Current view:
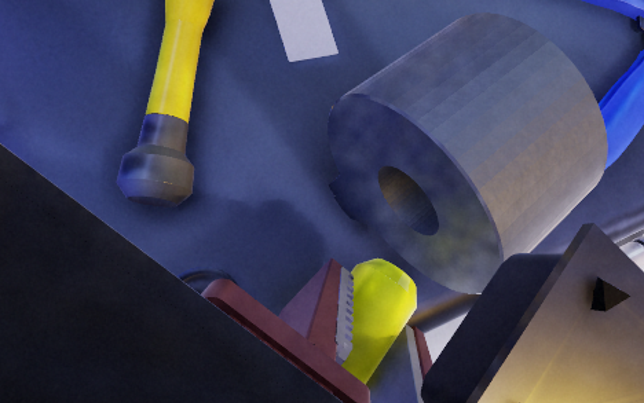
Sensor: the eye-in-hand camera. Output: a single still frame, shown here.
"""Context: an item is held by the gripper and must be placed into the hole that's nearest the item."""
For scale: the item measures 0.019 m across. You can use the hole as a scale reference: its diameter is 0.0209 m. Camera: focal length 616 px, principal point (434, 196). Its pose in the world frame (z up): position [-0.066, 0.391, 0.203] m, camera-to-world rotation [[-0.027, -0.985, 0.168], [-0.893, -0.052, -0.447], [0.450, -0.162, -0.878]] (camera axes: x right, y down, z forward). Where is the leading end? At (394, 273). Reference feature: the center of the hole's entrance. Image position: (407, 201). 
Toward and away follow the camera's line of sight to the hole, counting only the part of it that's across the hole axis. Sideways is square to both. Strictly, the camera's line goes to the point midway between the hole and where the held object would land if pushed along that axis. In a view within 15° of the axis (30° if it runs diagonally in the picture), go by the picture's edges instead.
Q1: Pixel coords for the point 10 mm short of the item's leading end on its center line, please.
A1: (372, 305)

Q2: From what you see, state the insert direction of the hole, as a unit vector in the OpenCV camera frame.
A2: [0.68, -0.57, 0.45]

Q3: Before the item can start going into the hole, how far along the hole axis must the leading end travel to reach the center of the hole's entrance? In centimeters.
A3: 0.96 cm

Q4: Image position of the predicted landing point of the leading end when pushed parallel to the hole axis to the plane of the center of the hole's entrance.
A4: (420, 250)

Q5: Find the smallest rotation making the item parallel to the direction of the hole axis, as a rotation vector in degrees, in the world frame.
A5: [0, 0, -13]

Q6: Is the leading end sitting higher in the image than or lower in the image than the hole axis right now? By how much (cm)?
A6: Lower, 1.17 cm

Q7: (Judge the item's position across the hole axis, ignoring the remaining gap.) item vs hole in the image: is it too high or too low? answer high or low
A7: low

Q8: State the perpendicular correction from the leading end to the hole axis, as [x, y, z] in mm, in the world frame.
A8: [11.0, 8.8, 11.6]

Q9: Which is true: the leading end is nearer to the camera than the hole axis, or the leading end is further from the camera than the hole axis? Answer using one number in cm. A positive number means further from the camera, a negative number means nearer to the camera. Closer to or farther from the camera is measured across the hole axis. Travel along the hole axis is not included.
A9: +1.39

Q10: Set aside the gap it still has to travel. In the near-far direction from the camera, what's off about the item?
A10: It's too far from the camera.
